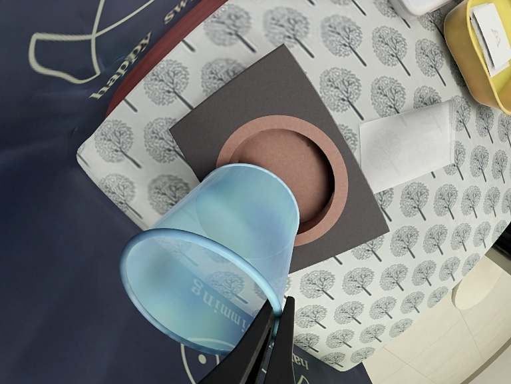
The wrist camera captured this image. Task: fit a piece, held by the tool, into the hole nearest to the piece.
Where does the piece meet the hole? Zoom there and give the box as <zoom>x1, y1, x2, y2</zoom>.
<zoom>130, 80, 390, 340</zoom>
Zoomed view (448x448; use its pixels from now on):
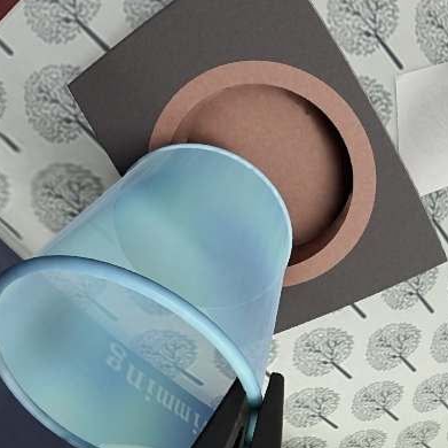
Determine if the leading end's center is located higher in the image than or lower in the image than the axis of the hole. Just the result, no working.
Lower
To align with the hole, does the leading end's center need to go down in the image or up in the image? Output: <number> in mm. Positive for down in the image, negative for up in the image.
-22.6
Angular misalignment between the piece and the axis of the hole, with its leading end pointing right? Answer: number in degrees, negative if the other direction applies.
-3.0
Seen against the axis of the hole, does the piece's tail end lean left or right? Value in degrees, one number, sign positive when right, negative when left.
3.0
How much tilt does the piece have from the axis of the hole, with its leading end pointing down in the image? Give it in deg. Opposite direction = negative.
-6.8
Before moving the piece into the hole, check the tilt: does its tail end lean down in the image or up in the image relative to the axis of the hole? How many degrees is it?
Down, 6.8°
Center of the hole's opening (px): [255, 181]
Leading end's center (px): [199, 231]
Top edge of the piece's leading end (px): [194, 142]
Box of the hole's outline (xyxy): [166, 83, 353, 269]
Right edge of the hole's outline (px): [353, 190]
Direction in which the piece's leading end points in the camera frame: [0.24, -0.40, 0.88]
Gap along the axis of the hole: 11.3 mm
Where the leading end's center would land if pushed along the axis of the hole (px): [206, 223]
